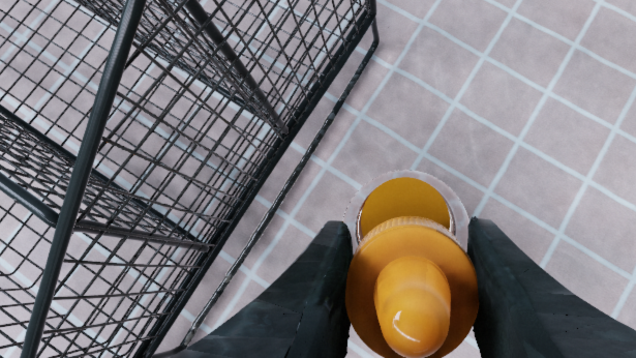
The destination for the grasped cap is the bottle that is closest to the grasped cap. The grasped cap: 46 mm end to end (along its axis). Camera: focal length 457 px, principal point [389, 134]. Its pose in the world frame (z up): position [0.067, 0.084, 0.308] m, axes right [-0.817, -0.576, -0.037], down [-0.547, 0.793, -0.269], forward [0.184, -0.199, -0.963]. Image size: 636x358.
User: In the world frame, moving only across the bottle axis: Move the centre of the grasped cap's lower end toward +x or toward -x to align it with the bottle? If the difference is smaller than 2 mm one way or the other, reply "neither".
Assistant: +x

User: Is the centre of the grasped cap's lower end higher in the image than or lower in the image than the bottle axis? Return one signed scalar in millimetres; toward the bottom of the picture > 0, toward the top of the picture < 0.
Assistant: +15

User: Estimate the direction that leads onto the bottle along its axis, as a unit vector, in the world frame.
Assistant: [0.00, 0.00, -1.00]

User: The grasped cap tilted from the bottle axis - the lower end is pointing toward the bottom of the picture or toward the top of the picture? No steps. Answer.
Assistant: up

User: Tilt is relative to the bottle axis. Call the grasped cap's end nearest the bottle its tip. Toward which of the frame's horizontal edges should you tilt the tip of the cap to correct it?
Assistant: Toward the bottom edge

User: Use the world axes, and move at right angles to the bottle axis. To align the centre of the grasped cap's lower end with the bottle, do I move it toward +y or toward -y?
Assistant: -y

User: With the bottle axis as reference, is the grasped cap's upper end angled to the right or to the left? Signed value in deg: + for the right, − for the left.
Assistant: 0

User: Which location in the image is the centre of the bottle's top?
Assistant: [405, 221]

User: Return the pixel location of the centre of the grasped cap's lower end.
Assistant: [410, 277]

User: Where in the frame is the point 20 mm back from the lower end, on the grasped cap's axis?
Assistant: [411, 294]

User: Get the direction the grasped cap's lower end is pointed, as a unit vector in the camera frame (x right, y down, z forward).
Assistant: [0.03, 0.13, 0.99]

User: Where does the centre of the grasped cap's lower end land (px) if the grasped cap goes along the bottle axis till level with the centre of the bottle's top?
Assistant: [410, 276]

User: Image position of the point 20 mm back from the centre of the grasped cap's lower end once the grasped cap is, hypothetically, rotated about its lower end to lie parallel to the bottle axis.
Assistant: [410, 280]
